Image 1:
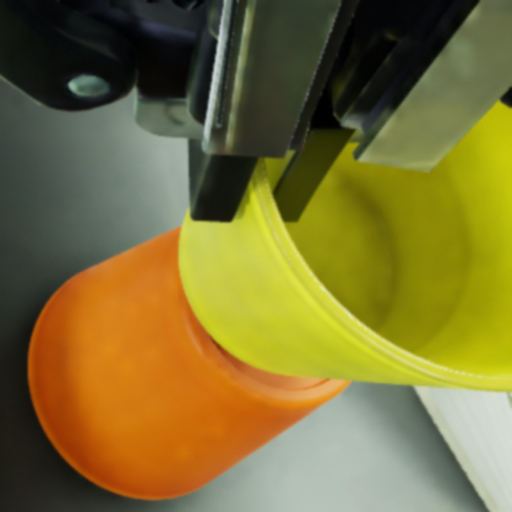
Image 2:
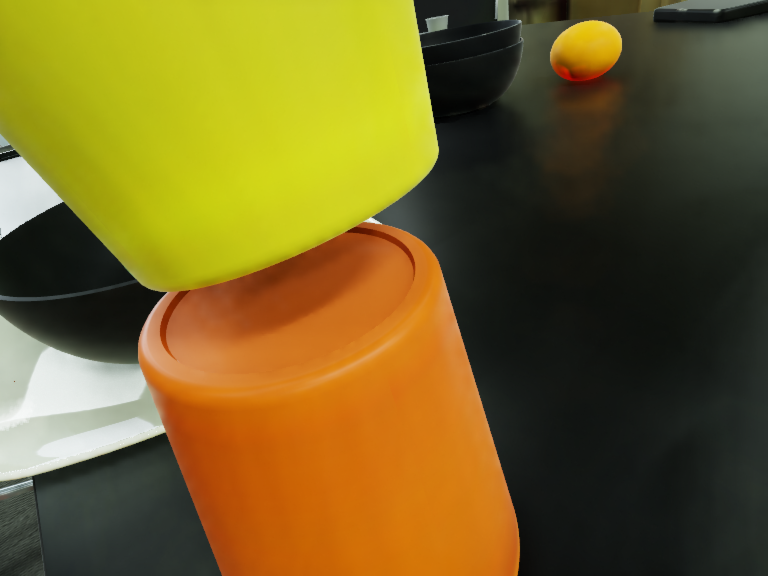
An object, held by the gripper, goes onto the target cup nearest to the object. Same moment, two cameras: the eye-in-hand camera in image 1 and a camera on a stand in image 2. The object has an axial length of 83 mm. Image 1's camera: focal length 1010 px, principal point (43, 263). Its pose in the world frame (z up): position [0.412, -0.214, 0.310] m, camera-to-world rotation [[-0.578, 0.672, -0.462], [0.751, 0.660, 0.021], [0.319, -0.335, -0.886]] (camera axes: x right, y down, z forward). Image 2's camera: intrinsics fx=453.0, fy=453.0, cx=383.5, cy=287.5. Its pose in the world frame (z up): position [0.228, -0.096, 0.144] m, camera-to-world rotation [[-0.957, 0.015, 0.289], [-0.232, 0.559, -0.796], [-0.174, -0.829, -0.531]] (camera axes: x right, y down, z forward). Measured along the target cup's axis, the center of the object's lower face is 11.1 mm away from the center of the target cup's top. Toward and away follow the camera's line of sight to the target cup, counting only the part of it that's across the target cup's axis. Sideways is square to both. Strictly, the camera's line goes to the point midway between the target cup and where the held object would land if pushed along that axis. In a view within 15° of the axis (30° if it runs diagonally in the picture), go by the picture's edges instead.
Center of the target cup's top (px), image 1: (279, 298)
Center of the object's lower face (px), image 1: (288, 262)
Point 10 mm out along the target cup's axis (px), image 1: (301, 286)
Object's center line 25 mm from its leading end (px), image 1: (331, 236)
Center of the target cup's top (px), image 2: (289, 283)
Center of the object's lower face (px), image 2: (294, 212)
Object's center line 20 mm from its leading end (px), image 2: (240, 100)
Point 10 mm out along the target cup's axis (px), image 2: (273, 234)
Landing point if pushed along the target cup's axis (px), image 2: (310, 265)
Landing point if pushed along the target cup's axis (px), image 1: (264, 277)

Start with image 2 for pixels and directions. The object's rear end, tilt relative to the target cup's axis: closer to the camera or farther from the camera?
Farther

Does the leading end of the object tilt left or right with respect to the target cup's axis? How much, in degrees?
9° right

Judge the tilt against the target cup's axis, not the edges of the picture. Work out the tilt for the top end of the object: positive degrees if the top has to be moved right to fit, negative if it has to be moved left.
+9°

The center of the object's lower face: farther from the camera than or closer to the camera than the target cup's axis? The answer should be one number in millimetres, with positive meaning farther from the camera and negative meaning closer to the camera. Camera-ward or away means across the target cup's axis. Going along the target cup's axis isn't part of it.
+4

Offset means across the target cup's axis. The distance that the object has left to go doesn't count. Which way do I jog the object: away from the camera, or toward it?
toward

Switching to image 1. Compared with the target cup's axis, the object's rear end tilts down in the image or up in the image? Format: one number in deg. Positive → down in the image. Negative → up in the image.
+1
